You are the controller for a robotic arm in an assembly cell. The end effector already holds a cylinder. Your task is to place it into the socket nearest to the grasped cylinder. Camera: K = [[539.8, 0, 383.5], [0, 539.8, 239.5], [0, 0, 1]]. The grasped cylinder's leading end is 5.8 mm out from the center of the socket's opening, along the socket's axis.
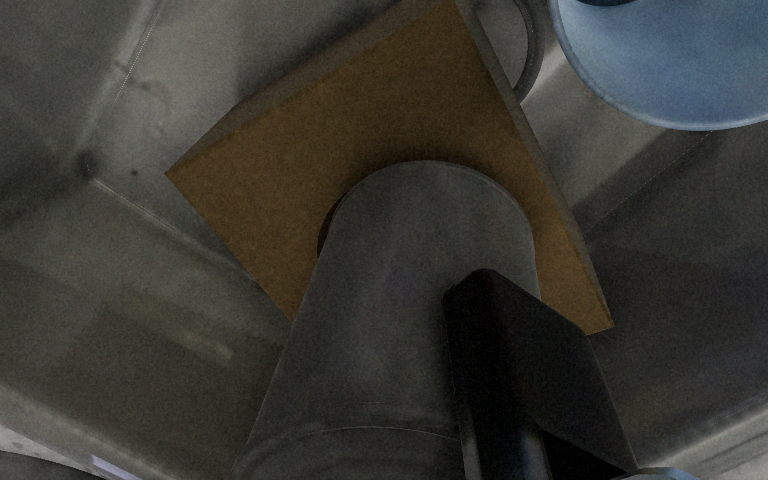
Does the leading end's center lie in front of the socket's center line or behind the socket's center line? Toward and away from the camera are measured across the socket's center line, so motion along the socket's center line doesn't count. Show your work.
Leading end at [428, 253], socket at [415, 262]
Gap along the axis ≈ 5.8 mm
Pushed straight in, it lands at [429, 238]
Its miss has a component of 24.3 px toward the viewer
Scale that way ≈ 3.69 px/mm
Offset = 24.3 / 3.69 = 6.6 mm
=> In front
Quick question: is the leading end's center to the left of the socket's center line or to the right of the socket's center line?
Right
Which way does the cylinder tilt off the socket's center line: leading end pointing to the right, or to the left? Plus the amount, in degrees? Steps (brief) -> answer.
Leading end at [428, 253]
50 mm back along its center line: [406, 460]
If it were straight, that would be at [411, 461]
The difference has a component of 5.5 px to the left
At about 7.43 px/mm, that's 5.5 / 7.43 = 0.7 mm
Its rear end leans asin(0.7 / 50) = 1° that way, so its leading end points to the right
=> 1 degree right
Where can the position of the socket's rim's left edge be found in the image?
[316, 252]
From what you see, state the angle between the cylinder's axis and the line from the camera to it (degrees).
34
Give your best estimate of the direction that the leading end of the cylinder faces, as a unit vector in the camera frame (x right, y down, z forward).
[0.13, -0.54, 0.83]
